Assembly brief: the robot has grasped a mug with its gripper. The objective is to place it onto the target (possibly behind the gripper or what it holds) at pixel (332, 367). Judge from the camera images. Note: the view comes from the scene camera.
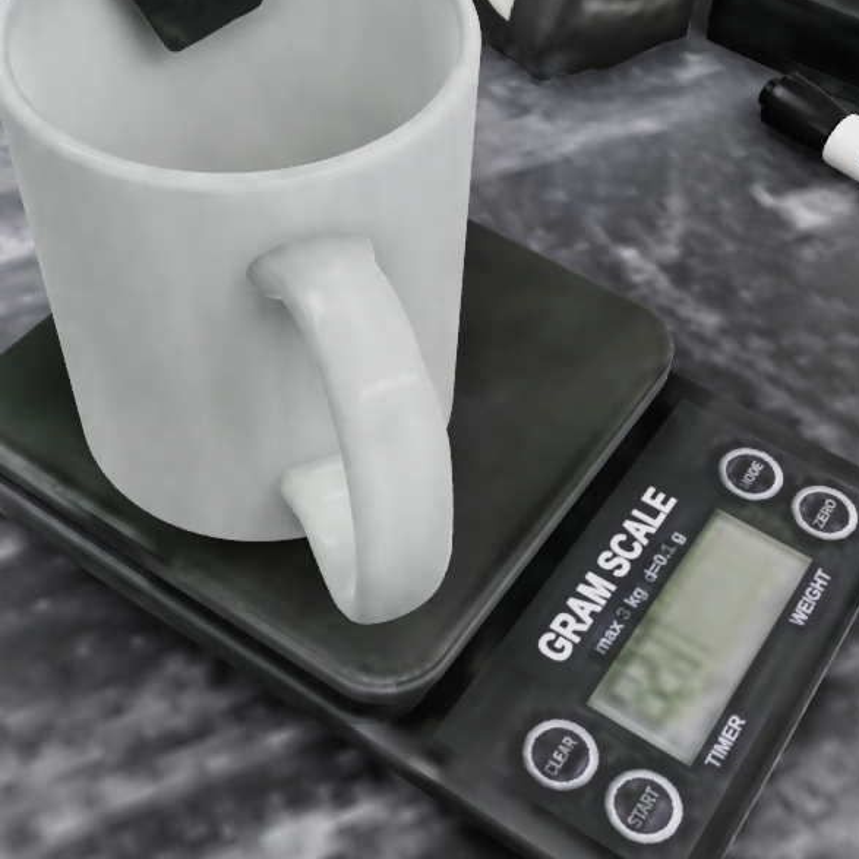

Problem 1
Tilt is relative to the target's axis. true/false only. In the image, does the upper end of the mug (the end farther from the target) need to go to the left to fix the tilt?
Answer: false

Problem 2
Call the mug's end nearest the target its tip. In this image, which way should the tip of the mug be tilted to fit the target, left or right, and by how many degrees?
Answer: Left, 2 degrees

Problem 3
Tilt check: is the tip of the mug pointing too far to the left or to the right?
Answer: right

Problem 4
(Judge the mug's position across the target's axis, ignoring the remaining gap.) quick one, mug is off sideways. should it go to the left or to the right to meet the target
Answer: to the right

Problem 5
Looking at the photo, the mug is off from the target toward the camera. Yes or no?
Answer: Yes

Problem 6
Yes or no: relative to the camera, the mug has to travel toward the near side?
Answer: No

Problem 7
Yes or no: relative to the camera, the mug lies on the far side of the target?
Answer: No
